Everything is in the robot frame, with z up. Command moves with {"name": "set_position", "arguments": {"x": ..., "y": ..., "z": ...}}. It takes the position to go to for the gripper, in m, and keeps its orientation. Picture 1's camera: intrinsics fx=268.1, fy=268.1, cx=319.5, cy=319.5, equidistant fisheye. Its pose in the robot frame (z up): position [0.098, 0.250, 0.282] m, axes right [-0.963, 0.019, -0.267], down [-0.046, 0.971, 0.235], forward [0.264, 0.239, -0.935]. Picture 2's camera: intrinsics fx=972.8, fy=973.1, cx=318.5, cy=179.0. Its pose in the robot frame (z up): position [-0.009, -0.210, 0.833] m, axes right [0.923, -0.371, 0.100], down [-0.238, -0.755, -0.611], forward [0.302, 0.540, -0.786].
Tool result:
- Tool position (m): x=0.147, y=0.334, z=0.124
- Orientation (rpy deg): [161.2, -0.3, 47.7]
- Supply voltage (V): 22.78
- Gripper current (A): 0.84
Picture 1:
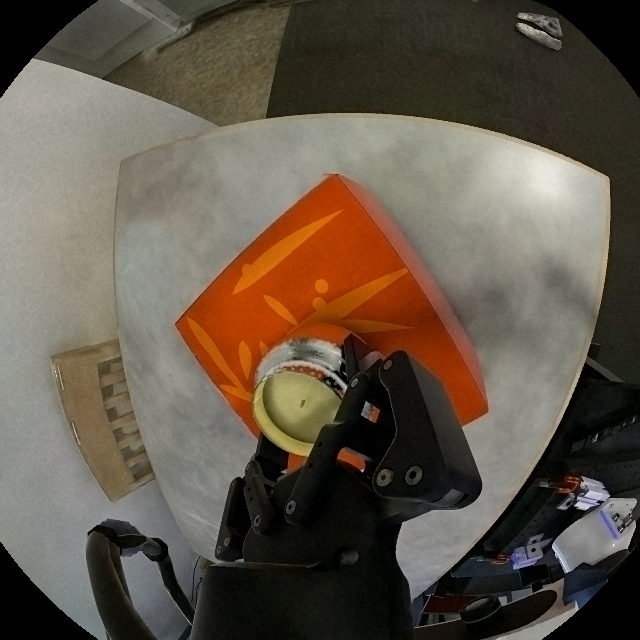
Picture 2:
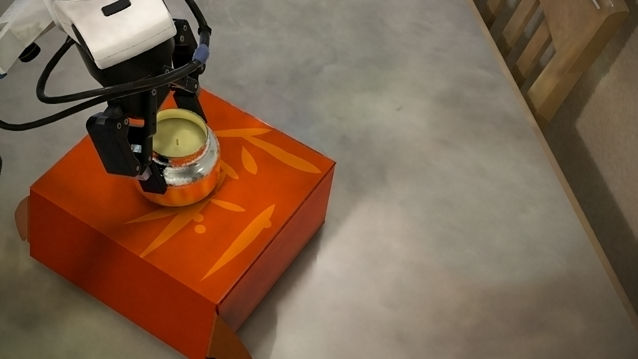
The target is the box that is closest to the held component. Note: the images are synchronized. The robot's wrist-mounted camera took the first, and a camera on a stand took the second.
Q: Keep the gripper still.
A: {"name": "set_position", "arguments": {"x": 0.147, "y": 0.334, "z": 0.124}}
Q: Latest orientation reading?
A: [161.2, -0.3, 47.7]
